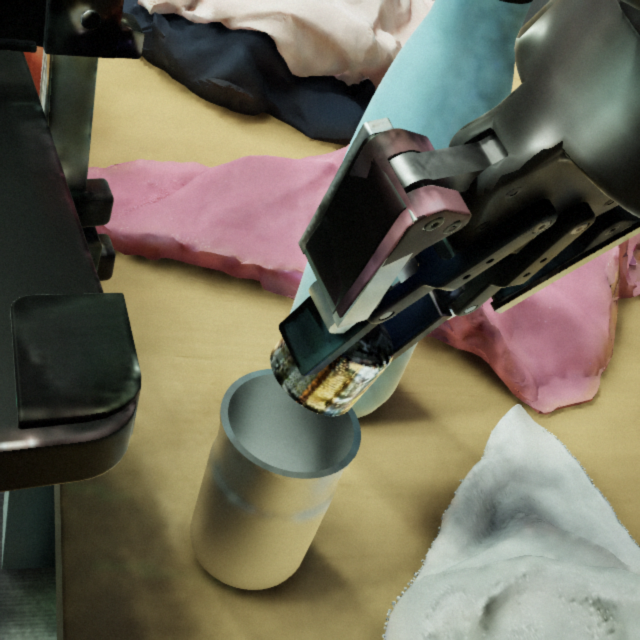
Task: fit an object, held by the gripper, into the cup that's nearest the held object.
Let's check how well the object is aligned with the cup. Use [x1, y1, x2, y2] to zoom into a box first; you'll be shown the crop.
[110, 250, 380, 520]
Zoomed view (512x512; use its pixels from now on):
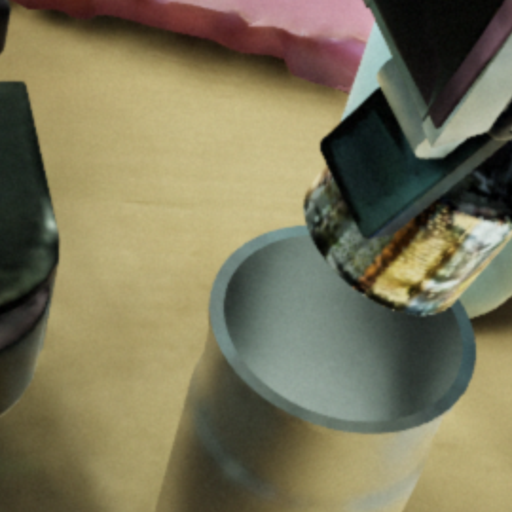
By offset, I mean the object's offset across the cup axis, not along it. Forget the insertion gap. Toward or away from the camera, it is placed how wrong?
Too far away from the camera
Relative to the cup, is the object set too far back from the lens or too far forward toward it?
Too far back from the lens, 3 mm.
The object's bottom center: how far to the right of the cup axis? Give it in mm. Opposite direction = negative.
1
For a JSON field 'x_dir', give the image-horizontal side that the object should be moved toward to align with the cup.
left
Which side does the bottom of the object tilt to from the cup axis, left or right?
left
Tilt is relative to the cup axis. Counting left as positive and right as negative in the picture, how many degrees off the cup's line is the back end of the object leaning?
-15°
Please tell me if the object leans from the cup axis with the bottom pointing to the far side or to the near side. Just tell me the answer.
near side
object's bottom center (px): (382, 243)
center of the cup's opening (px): (344, 325)
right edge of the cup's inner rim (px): (459, 369)
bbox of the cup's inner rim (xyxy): [224, 238, 461, 422]
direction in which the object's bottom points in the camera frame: [-0.52, 0.67, 0.53]
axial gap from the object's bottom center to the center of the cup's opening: 23 mm
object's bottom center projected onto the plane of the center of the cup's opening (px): (353, 318)
